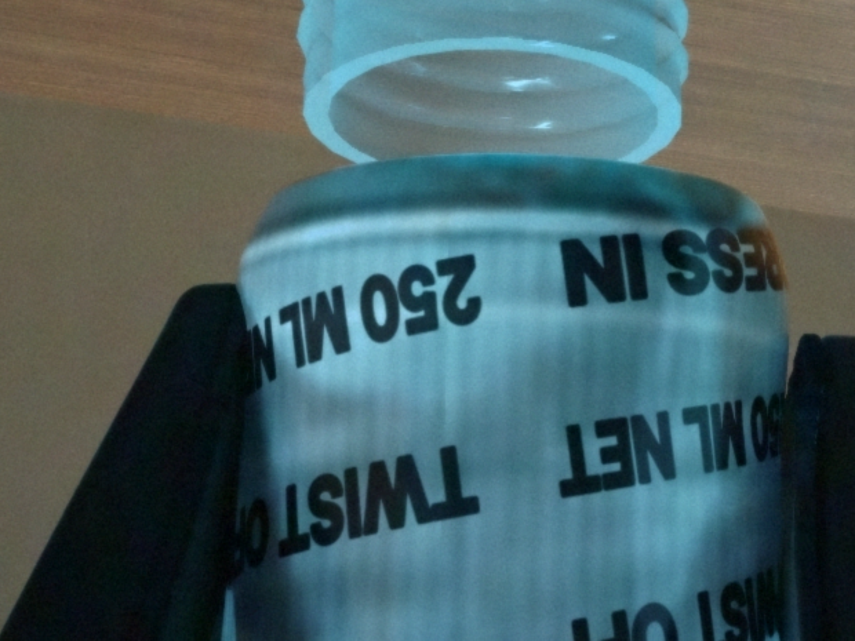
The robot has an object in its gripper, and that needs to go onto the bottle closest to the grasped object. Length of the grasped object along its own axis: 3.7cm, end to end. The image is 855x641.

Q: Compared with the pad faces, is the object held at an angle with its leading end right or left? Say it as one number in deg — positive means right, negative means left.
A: +1.0
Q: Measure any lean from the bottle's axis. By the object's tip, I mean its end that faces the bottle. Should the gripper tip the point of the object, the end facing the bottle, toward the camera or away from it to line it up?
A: Away from it
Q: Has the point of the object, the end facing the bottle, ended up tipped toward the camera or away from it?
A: Toward the camera
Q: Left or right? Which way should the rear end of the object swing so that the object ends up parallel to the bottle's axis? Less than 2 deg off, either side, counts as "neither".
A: neither
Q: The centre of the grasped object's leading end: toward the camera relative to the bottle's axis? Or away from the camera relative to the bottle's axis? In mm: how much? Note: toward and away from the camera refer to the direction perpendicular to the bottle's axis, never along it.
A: 0 mm
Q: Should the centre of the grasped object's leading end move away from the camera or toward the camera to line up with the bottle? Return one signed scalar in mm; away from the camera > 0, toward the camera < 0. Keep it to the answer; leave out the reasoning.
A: 0
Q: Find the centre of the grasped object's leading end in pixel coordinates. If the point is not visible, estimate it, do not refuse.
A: (519, 212)
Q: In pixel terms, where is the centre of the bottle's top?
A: (495, 120)
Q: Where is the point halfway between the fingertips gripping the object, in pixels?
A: (513, 392)
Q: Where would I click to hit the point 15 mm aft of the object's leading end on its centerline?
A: (512, 459)
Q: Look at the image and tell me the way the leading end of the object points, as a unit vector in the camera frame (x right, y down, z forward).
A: [0.00, -0.96, 0.28]
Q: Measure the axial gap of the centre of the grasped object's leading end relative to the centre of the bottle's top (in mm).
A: 6 mm
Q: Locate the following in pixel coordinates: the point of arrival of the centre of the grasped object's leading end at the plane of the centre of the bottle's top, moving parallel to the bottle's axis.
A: (520, 122)
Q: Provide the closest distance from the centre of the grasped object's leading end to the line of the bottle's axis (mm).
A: 2 mm
